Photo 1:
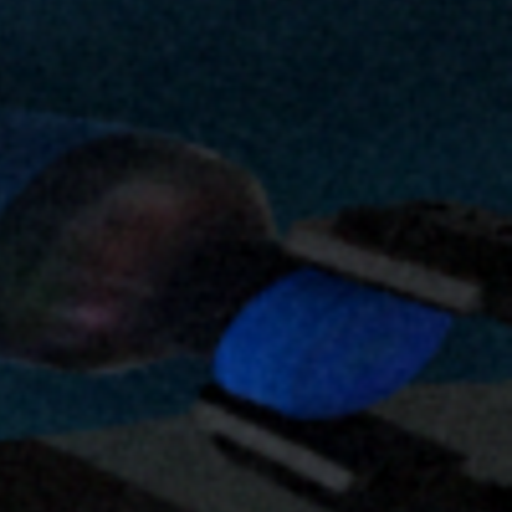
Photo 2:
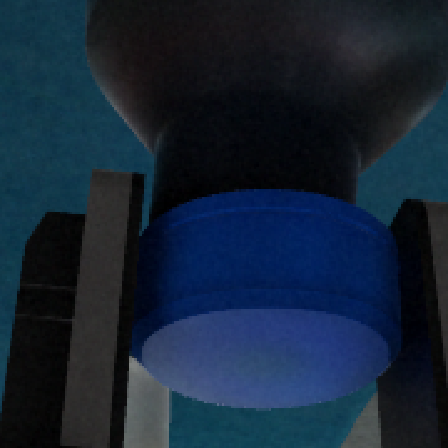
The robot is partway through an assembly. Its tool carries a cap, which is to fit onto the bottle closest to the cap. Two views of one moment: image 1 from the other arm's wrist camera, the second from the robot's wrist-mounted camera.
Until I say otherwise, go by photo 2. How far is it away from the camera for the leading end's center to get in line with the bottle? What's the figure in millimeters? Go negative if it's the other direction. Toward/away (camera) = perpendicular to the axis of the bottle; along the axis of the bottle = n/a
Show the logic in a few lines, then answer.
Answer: Photo 2: leading end at [266, 260], bottle at [249, 245]
Photo 1: leading end at [300, 326], bottle at [278, 313]
Let g be the gap along the axis, d the offset away from photo 2's camera, and s the offset to the right in photo 2
s ≈ 2.4 mm
In photo 2 it looks 1.7 mm out along the axis: 0.85 g + 0.53 d - 0.01 s = 1.7
In photo 1 it looks 4.4 mm out along the axis: 0.79 g - 0.53 d + 0.29 s = 4.4
Solving: g = 3.3 mm, d = -2.1 mm
Answer: +2.1
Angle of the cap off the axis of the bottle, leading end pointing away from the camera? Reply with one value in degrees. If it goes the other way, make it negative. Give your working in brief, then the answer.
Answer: Leading end at [266, 260]
10 mm back along its center line: [267, 327]
If it were straight, that would be at [260, 327]
The difference has a component of 0.4 px closer to the camera
At about 3.6 px/mm, that's 0.4 / 3.6 = 0.1 mm
Its rear end leans asin(0.1 / 10) = 1° that way, so its leading end points farther from the camera
Answer: +1
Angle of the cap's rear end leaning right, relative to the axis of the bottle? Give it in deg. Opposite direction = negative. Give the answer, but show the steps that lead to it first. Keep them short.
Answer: Leading end at [266, 260]
10 mm back along its center line: [267, 327]
If it were straight, that would be at [260, 327]
The difference has a component of 6.9 px right
At about 7.96 px/mm, that's 6.9 / 7.96 = 0.9 mm
Its rear end leans asin(0.9 / 10) = 5° that way, so its leading end points left
Answer: +5
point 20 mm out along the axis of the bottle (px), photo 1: [378, 344]
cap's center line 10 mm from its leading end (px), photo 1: [348, 345]
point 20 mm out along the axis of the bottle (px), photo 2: [236, 381]
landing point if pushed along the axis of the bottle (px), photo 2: [268, 238]
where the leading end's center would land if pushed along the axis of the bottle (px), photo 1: [284, 321]
